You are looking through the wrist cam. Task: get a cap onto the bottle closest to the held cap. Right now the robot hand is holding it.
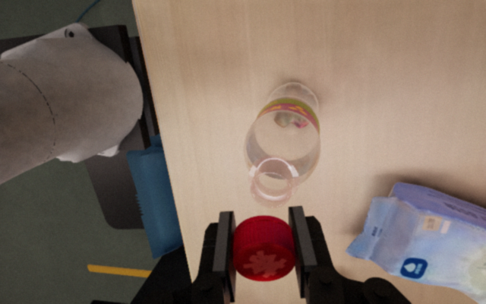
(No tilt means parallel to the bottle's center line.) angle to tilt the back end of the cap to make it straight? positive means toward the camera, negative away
+11°

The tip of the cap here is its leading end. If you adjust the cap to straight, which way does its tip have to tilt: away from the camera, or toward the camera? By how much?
Away from the camera, 11 degrees

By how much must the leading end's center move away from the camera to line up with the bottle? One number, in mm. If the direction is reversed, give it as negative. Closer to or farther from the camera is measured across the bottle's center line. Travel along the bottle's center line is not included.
-6.9

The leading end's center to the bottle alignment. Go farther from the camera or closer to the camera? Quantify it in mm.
6.9 mm closer
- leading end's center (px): [262, 236]
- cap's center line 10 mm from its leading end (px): [264, 252]
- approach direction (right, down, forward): [0.20, -0.35, 0.91]
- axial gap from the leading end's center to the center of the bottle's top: 35.0 mm
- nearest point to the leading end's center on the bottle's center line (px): [261, 223]
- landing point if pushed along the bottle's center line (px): [271, 201]
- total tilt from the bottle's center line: 17°
